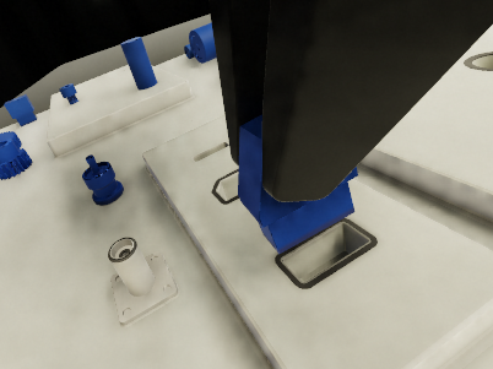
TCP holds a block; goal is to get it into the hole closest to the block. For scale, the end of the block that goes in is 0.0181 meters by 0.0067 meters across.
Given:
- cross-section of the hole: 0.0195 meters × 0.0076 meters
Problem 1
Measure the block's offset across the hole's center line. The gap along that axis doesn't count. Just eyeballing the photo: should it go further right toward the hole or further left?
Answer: It should go further right.

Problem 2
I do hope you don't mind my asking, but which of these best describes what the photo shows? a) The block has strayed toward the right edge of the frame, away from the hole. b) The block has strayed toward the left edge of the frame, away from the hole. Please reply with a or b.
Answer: b

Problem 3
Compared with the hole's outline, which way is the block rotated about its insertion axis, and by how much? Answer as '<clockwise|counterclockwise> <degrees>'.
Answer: clockwise 6

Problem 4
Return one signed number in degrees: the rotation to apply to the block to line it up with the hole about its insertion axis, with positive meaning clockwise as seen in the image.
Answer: -6

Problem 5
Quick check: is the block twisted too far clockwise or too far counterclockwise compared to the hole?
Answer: clockwise

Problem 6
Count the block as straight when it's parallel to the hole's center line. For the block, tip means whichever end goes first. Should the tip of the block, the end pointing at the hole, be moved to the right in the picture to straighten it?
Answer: No

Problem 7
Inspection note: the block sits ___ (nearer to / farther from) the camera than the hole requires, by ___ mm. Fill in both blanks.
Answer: Nearer to, 4.2 mm

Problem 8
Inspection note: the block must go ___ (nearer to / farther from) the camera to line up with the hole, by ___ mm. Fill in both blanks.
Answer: Farther from, 4.2 mm

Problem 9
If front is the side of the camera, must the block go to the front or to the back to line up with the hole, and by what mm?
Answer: To the back, 4.2 mm.
